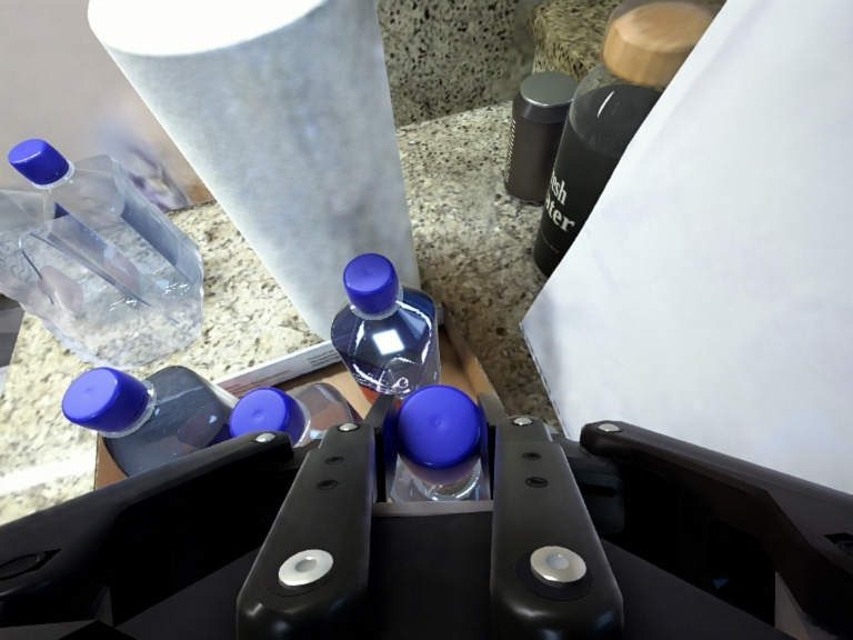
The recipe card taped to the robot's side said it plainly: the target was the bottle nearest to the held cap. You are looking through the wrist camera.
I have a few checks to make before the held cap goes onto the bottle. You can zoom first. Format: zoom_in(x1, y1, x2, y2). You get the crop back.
zoom_in(370, 380, 510, 520)
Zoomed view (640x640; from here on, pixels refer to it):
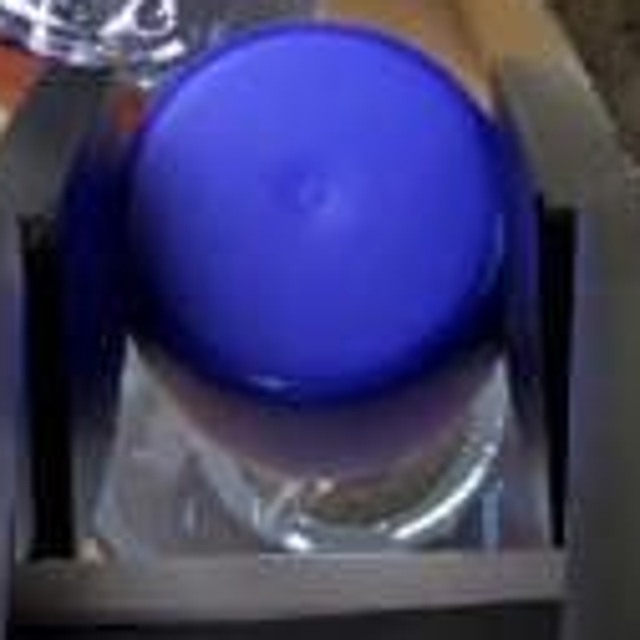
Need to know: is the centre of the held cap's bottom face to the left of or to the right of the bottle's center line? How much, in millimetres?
0.1 mm left
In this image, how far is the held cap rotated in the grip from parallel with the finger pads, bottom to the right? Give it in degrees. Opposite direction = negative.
1
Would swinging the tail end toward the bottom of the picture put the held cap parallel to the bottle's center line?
Yes
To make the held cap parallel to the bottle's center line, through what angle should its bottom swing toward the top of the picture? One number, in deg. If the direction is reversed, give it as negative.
7
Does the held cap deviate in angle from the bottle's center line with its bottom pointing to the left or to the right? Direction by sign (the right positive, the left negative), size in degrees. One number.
-1
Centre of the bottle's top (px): (338, 357)
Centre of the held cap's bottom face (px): (322, 295)
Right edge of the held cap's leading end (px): (505, 293)
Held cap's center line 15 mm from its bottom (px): (315, 228)
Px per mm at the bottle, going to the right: 10.5
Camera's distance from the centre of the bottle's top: 18.2 cm
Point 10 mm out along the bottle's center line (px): (333, 338)
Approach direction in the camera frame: [0.08, 0.48, 0.88]
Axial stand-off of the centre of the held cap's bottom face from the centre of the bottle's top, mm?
Can't tell exactly from nearly end-on: roughly 26 to 45 mm. A side view would settle it.
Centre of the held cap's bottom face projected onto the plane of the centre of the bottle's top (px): (337, 358)
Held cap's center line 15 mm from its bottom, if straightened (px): (312, 254)
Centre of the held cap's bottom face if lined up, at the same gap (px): (323, 294)
